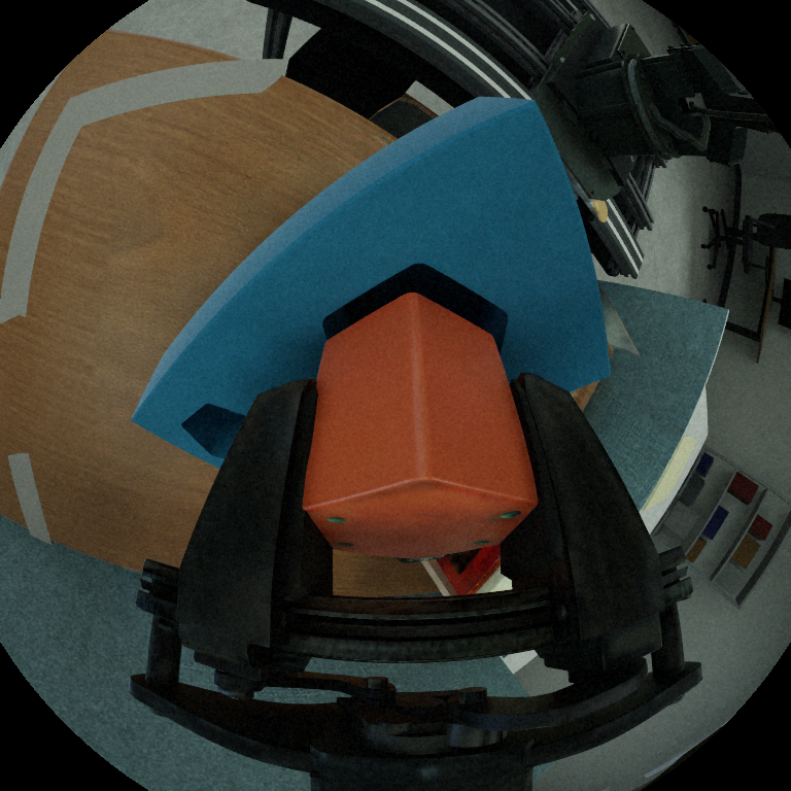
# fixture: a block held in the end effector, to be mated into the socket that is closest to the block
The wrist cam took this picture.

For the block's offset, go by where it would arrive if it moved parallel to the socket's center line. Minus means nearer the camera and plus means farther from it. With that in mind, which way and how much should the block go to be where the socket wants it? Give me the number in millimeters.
-4.3 mm

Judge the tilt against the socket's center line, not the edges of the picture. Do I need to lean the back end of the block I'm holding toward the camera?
No.

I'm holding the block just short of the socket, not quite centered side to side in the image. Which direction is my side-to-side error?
Leftward.

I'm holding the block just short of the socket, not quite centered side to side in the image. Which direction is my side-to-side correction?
Rightward.
